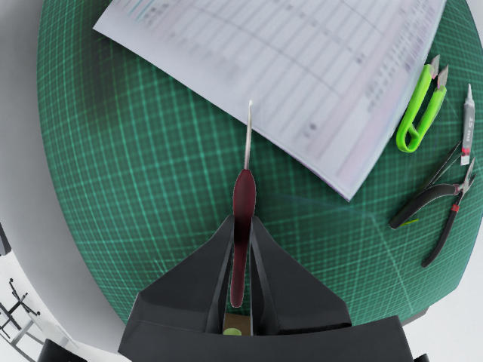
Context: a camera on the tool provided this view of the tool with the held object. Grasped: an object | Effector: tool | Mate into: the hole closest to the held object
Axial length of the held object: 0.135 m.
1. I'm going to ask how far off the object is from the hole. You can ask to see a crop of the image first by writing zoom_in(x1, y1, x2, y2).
zoom_in(180, 260, 280, 360)
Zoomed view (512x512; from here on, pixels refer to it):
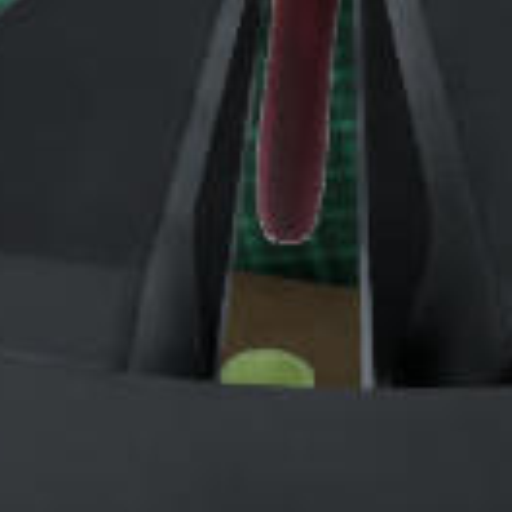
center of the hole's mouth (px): [267, 379]
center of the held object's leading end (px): [286, 235]
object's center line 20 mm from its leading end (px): [294, 140]
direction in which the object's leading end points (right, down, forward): [-0.06, 0.96, 0.26]
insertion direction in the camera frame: [-0.05, 0.96, 0.27]
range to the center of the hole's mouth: 17.9 cm
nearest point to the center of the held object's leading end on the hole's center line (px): [271, 271]
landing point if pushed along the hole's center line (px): [280, 346]
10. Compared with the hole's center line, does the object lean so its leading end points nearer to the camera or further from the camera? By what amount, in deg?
0 degrees
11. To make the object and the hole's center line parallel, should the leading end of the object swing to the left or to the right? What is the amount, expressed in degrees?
1 degree right
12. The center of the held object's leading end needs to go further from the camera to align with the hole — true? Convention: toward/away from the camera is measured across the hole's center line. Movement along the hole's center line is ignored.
no
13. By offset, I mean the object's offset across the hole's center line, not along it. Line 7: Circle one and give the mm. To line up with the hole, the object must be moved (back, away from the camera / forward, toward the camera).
Forward, toward the camera, 6.8 mm
